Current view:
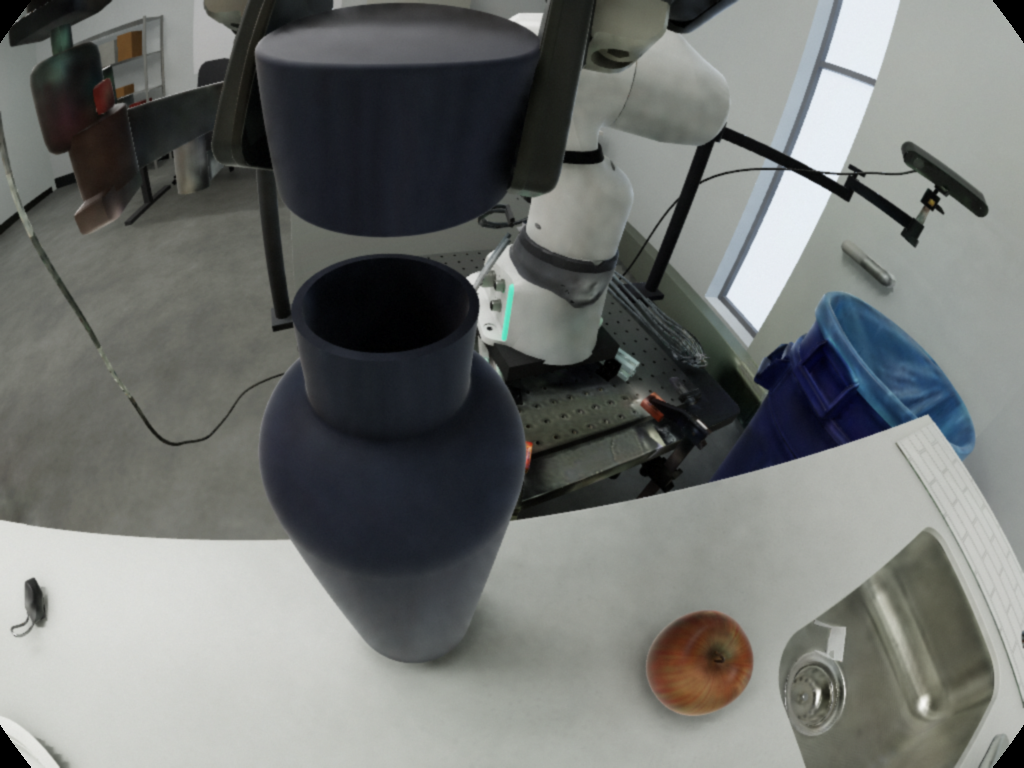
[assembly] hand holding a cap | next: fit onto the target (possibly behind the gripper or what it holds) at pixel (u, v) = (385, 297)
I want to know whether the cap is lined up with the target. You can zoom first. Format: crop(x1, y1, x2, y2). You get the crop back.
crop(160, 0, 660, 500)
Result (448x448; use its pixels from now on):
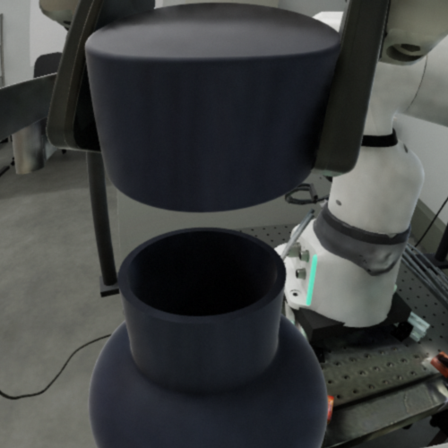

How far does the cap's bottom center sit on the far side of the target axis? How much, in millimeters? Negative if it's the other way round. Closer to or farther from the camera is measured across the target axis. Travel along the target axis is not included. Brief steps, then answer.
Bottom at [210, 146], target at [202, 266]
Gap along the axis ≈ 23.8 mm
Pushed straight on, it lands at [207, 246]
Its miss has a component of 20.2 px to the far side
Scale that way ≈ 2.39 px/mm
Offset = 20.2 / 2.39 = 8.5 mm
Answer: 8.5

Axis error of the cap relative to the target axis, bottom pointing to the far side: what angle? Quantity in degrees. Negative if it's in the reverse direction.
16

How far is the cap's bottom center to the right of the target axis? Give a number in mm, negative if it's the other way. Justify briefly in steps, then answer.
Bottom at [210, 146], target at [202, 266]
Gap along the axis ≈ 23.8 mm
Pushed straight on, it lands at [207, 246]
Its miss has a component of 5.4 px right
Scale that way ≈ 4.45 px/mm
Offset = 5.4 / 4.45 = 1.2 mm
Answer: 1.2

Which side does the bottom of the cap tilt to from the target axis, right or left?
right

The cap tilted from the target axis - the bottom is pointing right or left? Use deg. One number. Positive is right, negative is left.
2
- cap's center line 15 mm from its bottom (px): [212, 79]
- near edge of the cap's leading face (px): [210, 215]
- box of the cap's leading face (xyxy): [105, 103, 315, 215]
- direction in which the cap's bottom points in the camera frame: [-0.19, 0.48, 0.86]
